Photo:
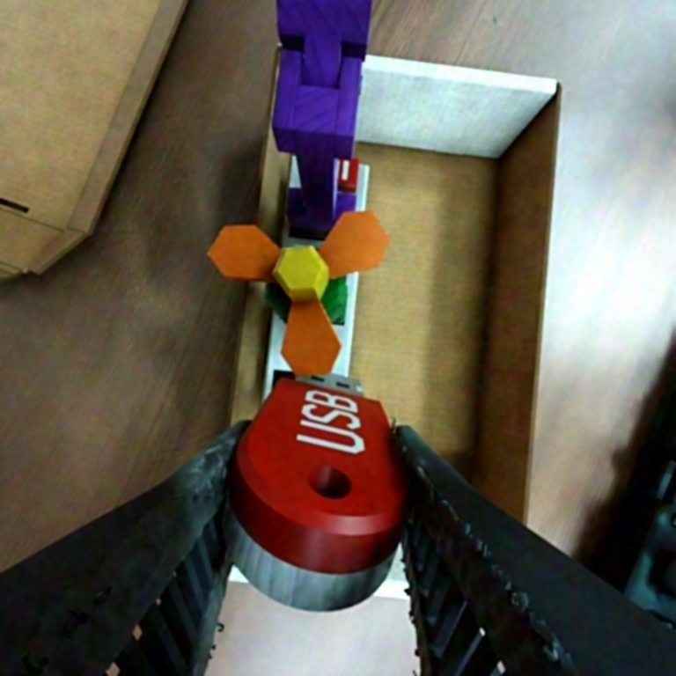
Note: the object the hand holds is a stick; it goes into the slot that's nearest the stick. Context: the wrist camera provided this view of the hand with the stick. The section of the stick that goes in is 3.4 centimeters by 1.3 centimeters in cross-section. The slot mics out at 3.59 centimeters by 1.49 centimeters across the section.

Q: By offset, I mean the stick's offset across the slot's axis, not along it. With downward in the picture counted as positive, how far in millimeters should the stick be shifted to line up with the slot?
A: +7.3 mm
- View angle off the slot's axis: 10°
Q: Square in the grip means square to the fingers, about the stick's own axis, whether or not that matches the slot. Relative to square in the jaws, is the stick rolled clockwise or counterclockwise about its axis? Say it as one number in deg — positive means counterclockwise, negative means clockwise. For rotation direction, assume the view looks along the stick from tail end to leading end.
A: -12
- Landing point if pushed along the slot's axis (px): [328, 378]
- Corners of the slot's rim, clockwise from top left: [276, 372], [335, 378], [333, 406], [273, 400]
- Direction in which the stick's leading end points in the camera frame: [-0.01, -0.17, 0.98]
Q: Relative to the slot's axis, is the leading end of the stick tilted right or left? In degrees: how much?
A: Right, 1°
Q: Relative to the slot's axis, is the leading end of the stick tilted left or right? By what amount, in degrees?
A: Right, 1°
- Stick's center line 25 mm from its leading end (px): [326, 399]
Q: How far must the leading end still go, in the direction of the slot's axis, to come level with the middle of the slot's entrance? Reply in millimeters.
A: Can't tell exactly when looking along the axis: probably 19 to 38 mm. A look from the side would help.
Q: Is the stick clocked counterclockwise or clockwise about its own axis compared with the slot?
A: Clockwise
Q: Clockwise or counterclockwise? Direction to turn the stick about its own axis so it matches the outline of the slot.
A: Counterclockwise
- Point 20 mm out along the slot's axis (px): [301, 394]
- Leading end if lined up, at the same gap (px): [300, 395]
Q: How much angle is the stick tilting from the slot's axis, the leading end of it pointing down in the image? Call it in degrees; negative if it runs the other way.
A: -13
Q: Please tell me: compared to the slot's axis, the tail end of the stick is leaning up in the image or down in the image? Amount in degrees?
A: Down, 13°
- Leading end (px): [327, 382]
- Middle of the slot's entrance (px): [304, 389]
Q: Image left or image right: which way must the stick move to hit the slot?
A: Image left
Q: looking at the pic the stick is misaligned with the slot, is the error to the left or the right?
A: to the right
